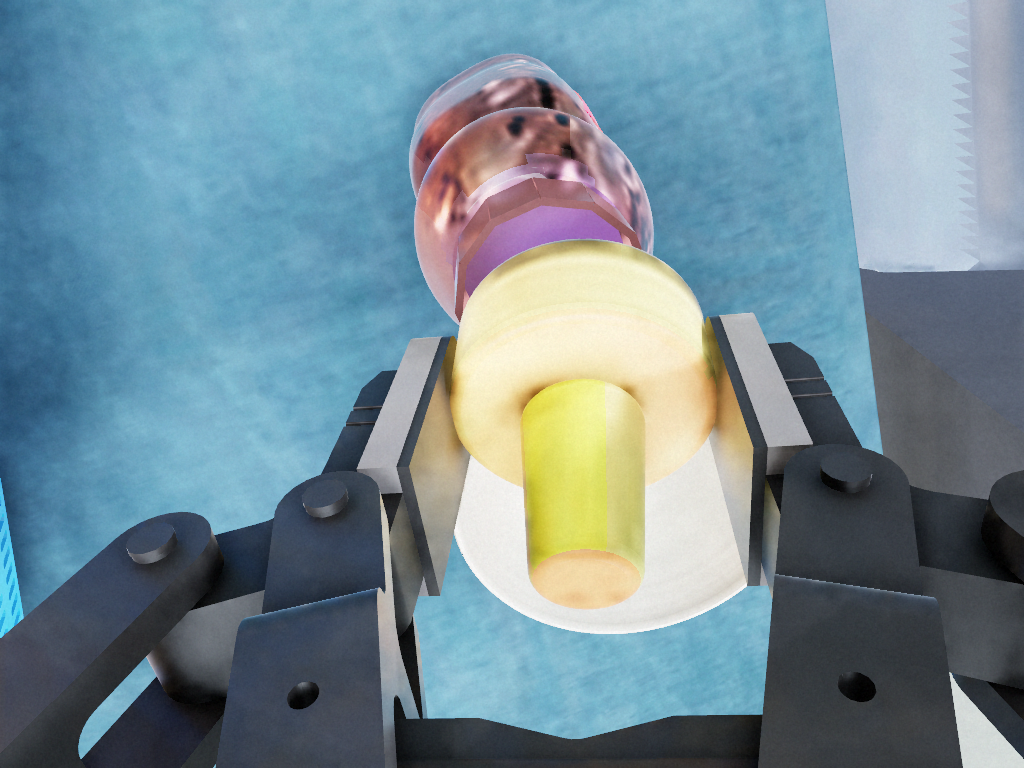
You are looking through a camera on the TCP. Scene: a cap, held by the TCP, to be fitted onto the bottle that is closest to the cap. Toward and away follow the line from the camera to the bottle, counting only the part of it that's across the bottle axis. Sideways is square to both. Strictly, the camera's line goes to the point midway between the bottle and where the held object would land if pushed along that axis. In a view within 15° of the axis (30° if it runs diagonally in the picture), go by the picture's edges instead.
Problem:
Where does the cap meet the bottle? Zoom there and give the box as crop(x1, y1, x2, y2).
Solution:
crop(330, 60, 920, 650)
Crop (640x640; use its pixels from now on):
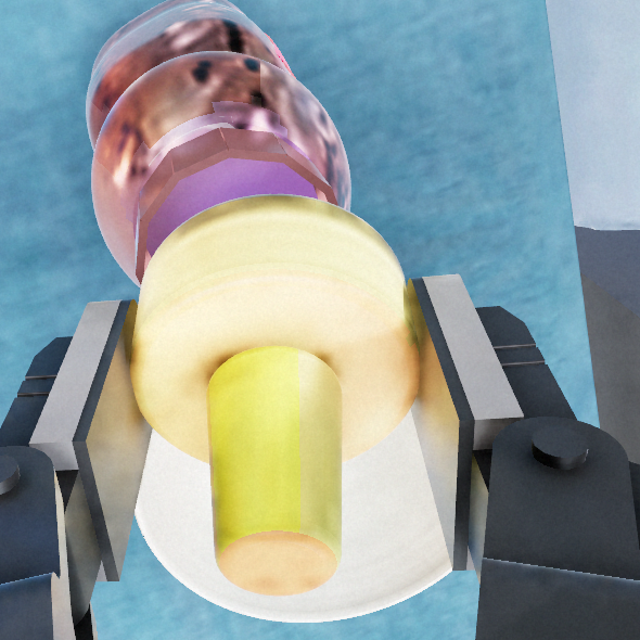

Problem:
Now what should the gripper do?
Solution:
Tilt the cap's back end 12° to the right and 13° toward the viewer, pivoting on its leading end. Move the cap 1.9 mm to the left and 5.4 mm toward the viewer. Then slide it straight on.
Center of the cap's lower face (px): (271, 301)
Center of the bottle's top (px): (242, 256)
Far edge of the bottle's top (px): (275, 345)
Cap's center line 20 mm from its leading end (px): (273, 393)
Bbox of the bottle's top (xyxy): [136, 149, 347, 351]
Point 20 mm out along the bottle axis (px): (259, 306)
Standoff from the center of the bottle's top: 8.3 mm
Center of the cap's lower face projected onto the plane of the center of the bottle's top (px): (263, 281)
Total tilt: 17°
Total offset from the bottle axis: 5.7 mm
